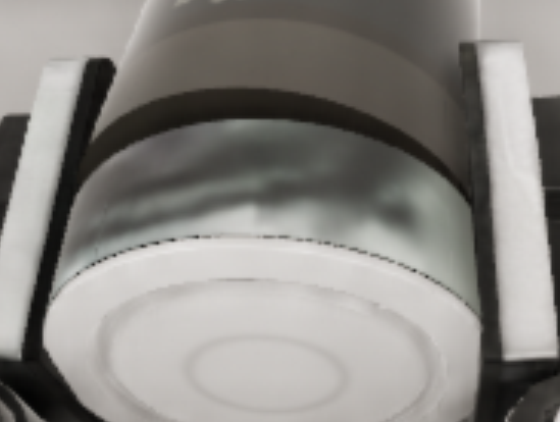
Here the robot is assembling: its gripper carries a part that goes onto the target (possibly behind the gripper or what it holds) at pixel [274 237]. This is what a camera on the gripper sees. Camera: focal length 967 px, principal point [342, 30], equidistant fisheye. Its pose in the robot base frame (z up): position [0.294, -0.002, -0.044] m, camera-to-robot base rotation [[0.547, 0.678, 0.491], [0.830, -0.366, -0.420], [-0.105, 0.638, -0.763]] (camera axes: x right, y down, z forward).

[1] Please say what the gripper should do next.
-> Swing the part's rear end 5° to the left, pivoting on its leading end. Shift the part 0.09 cm toward the viewer. Then guide it straight on.

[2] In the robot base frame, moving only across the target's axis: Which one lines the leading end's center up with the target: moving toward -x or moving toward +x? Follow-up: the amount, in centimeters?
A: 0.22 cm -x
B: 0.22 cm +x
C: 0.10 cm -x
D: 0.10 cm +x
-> C

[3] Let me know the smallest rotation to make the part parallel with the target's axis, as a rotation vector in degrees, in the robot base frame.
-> [4, -4, 0]

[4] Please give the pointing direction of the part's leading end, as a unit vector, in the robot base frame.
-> [-0.06, -0.07, -1.00]
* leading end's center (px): [274, 262]
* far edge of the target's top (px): [255, 340]
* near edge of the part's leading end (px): [302, 121]
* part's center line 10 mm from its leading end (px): [267, 351]
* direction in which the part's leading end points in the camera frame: [0.02, -0.65, 0.76]
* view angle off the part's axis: 55°
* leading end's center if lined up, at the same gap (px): [270, 256]
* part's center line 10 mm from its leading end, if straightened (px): [258, 349]
